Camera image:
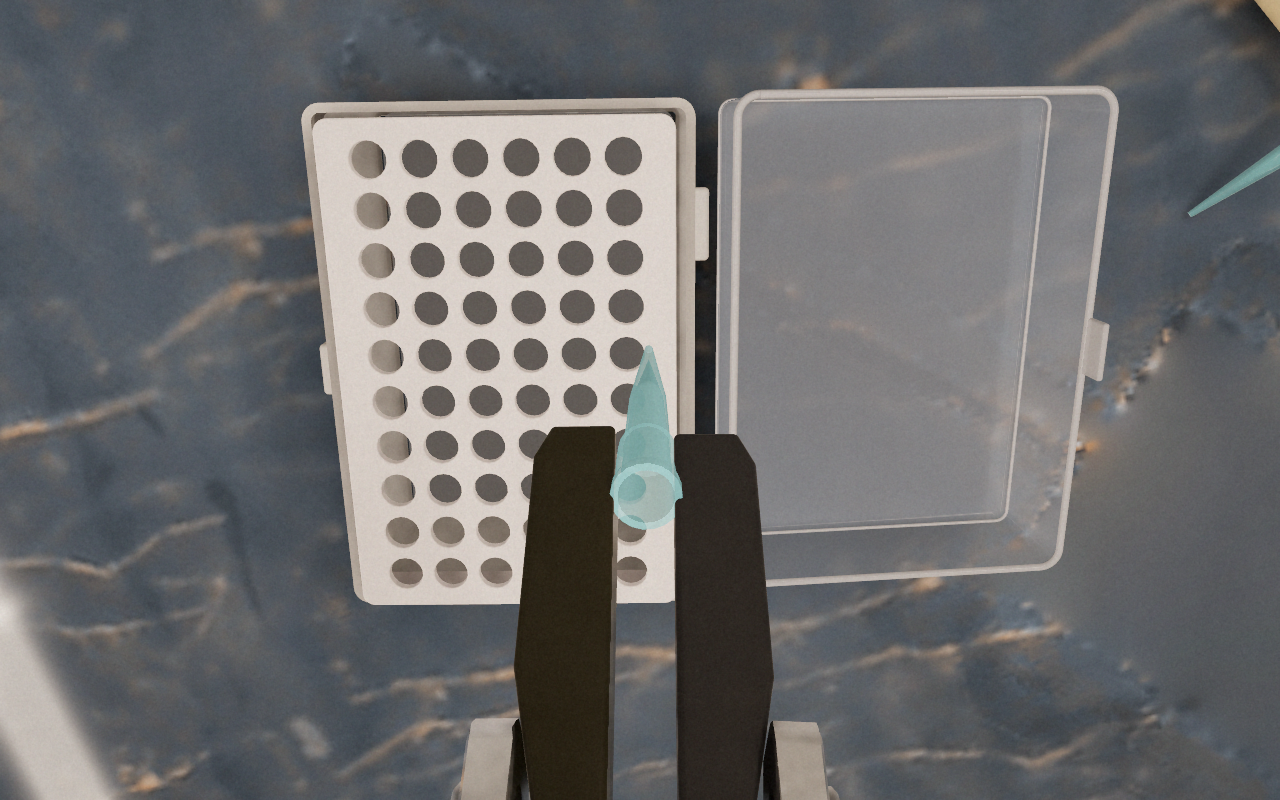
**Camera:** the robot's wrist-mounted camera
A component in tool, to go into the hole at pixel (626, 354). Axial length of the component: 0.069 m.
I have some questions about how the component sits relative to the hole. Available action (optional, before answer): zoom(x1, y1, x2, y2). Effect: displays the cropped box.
zoom(570, 250, 740, 420)
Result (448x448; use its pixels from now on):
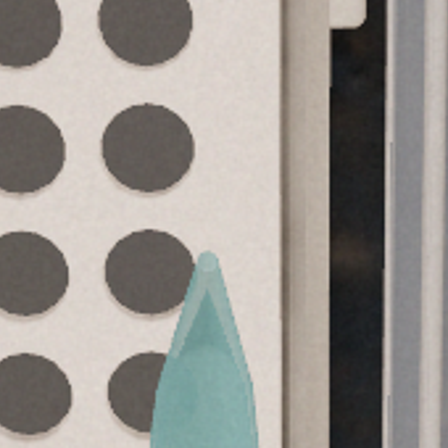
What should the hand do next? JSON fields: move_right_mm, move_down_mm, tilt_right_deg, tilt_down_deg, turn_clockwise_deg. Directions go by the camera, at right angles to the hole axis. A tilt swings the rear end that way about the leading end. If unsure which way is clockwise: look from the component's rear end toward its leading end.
{"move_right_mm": -4.8, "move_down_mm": 6.1, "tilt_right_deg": 0, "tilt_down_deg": -2, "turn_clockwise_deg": 0}
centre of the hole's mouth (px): (149, 275)
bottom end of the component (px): (207, 261)
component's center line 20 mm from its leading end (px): (206, 341)
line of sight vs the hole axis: 14°
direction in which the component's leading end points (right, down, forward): [0.01, -0.32, 0.95]
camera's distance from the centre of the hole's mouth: 20.9 cm
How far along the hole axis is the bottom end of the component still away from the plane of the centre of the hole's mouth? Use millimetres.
Hard to tell from nearly end-on: about 8 to 30 mm. A side view would help.
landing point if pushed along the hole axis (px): (207, 203)
